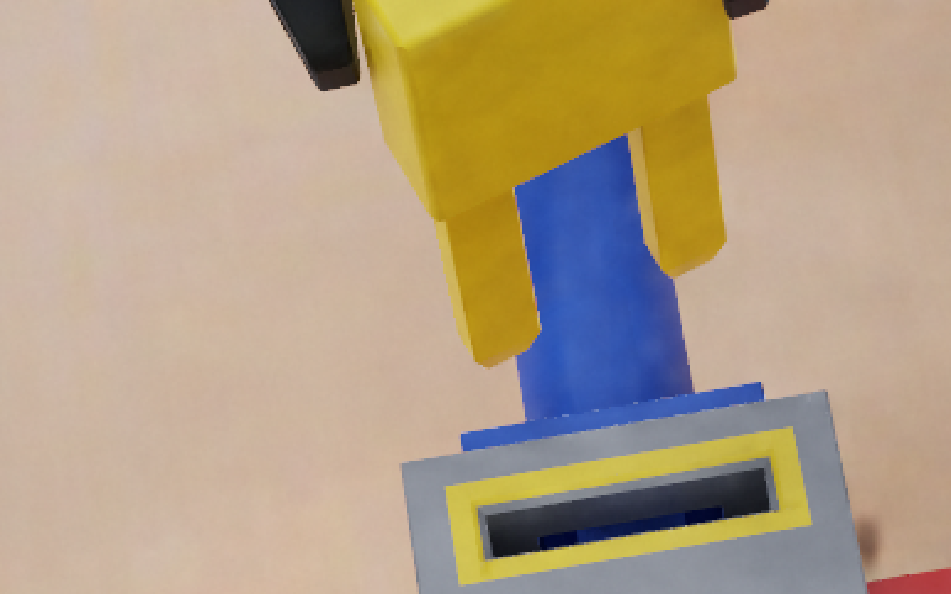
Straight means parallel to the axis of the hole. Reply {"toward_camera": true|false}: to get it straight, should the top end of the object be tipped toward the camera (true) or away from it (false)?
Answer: {"toward_camera": false}

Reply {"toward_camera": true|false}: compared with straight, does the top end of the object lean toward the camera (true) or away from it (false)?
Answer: {"toward_camera": true}

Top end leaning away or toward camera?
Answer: toward

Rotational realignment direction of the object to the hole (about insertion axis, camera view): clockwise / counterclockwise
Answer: clockwise
